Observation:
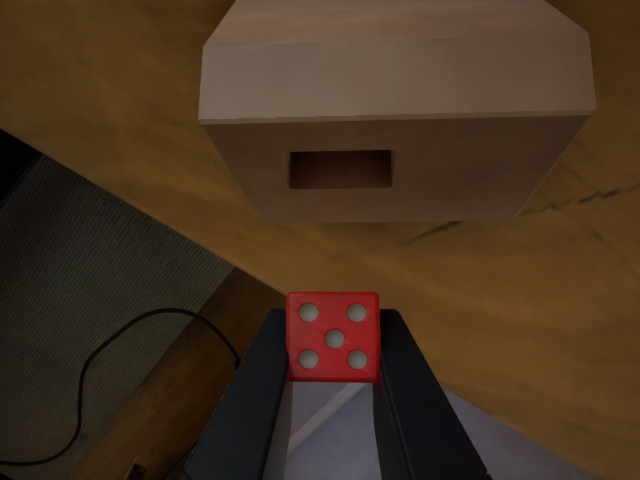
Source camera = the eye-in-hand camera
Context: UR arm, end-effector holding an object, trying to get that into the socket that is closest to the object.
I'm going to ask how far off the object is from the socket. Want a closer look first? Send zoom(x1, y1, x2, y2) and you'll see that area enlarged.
zoom(170, 70, 520, 420)
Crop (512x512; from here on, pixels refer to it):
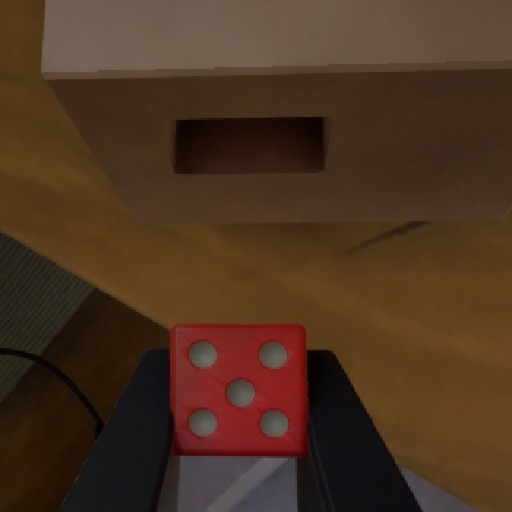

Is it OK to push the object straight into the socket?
No. Move the object 10 mm toward the camera. Then slide it straight in.

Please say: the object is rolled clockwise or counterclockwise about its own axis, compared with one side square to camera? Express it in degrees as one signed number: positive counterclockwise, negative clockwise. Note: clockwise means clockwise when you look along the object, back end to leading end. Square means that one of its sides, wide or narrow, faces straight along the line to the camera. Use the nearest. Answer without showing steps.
3

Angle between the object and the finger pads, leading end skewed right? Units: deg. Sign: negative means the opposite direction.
0

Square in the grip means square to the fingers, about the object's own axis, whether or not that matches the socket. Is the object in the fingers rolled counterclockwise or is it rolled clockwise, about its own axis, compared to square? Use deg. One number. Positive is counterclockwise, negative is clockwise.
4

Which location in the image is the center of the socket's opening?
(247, 148)

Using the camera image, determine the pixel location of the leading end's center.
(238, 331)

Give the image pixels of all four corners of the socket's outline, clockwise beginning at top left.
(153, 120), (332, 116), (328, 172), (175, 174)

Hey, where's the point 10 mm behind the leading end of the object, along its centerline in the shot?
(238, 415)

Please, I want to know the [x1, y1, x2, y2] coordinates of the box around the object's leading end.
[166, 322, 305, 338]

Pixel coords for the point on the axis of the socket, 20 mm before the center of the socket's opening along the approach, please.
(245, 320)

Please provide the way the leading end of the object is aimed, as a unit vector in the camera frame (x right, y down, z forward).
[0.01, -0.98, 0.22]

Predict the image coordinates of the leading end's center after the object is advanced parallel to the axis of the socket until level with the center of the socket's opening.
(240, 177)

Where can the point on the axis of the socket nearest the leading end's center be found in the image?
(245, 315)

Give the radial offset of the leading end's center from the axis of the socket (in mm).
11 mm
